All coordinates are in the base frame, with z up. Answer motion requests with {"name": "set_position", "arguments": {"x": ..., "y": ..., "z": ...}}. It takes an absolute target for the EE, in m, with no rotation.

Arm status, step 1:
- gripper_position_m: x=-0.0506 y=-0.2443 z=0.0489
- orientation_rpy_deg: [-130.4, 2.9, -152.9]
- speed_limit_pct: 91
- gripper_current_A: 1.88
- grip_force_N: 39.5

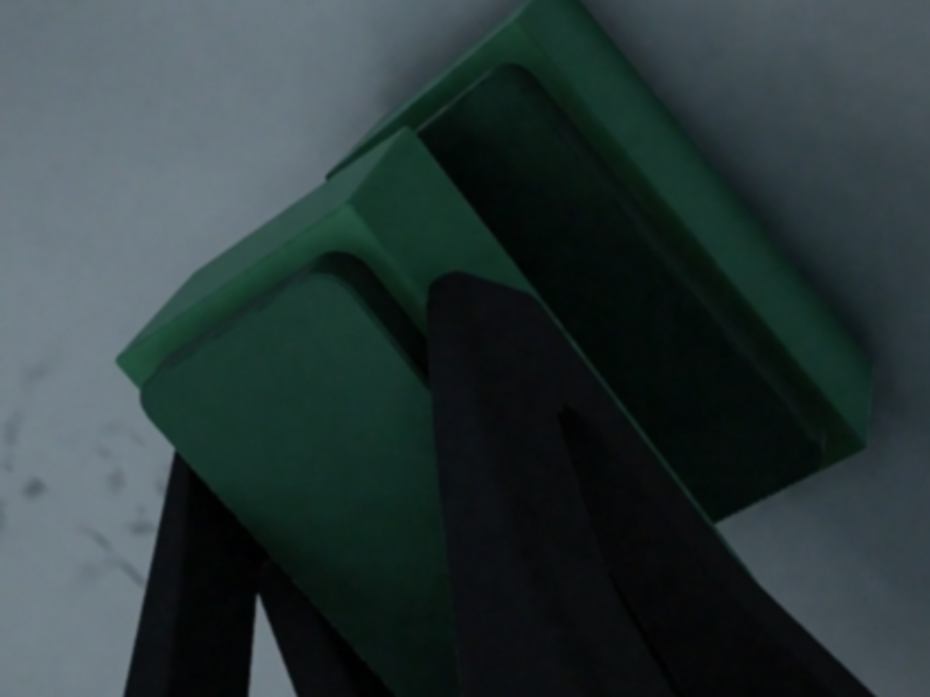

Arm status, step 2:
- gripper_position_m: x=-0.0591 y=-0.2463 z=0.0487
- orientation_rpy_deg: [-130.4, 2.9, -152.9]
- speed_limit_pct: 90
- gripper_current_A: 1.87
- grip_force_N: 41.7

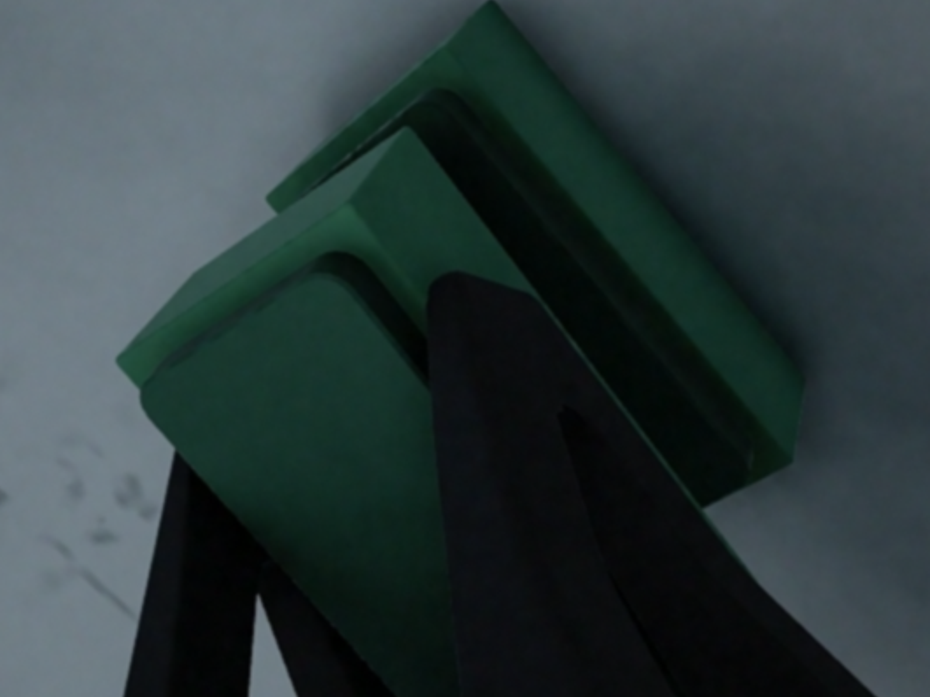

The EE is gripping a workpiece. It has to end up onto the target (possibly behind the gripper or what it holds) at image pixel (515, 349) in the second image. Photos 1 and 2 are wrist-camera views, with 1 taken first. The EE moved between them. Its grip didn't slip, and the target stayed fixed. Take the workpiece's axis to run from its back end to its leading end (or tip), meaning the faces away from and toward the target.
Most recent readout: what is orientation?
[-130.4, 2.9, -152.9]

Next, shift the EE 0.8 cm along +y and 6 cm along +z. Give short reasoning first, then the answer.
Now at x=-0.0591 y=-0.2463 z=0.0487
Move by x=0.0000 y=0.0080 z=0.0600
x: -0.0591 + 0.0000 = -0.0591
y: -0.2463 + 0.0080 = -0.2383
z: 0.0487 + 0.0600 = 0.1087
=> {"name": "set_position", "arguments": {"x": -0.0591, "y": -0.2383, "z": 0.1087}}

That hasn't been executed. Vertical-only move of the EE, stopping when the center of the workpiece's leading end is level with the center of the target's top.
{"name": "set_position", "arguments": {"x": -0.0591, "y": -0.2463, "z": 0.0354}}
